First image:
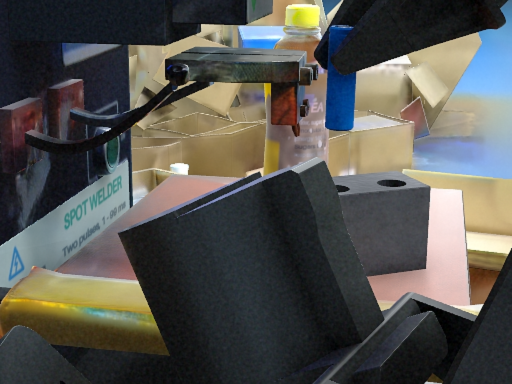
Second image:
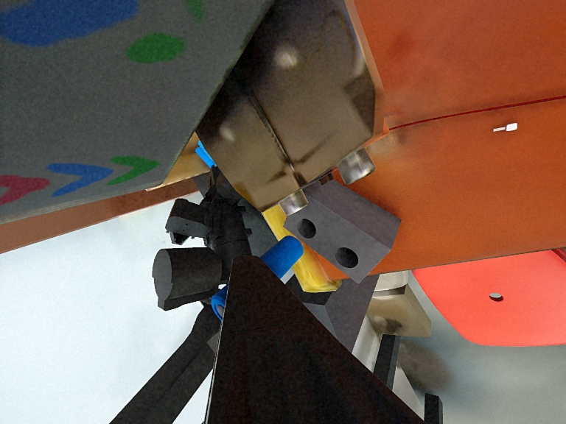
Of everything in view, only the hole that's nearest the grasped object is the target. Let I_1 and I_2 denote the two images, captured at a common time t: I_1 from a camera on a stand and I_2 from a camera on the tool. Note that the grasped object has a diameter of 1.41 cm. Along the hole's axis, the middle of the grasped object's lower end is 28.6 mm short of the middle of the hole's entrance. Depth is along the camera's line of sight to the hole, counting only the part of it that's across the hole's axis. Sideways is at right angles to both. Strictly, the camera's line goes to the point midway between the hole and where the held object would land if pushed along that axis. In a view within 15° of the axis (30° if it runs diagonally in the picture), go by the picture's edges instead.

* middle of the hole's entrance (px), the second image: [306, 228]
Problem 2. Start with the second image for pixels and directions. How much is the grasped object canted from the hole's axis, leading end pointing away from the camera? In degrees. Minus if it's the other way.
0
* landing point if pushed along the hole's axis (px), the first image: [337, 184]
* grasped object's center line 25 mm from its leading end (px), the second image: [264, 272]
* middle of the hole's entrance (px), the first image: [334, 188]
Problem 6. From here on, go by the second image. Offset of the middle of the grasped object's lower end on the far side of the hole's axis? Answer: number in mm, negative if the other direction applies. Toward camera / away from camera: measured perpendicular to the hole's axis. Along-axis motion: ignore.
-8.1
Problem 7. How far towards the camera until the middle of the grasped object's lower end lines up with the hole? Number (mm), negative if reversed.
-8.1
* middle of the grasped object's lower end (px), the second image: [293, 246]
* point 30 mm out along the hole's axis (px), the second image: [281, 250]
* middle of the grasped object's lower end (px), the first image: [339, 128]
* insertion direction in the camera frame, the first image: [-0.01, 0.97, 0.26]
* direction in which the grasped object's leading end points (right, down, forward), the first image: [-0.03, 0.96, 0.26]
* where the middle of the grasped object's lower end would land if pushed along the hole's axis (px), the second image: [316, 225]
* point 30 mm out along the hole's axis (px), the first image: [336, 129]
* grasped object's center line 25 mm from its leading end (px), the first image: [341, 78]
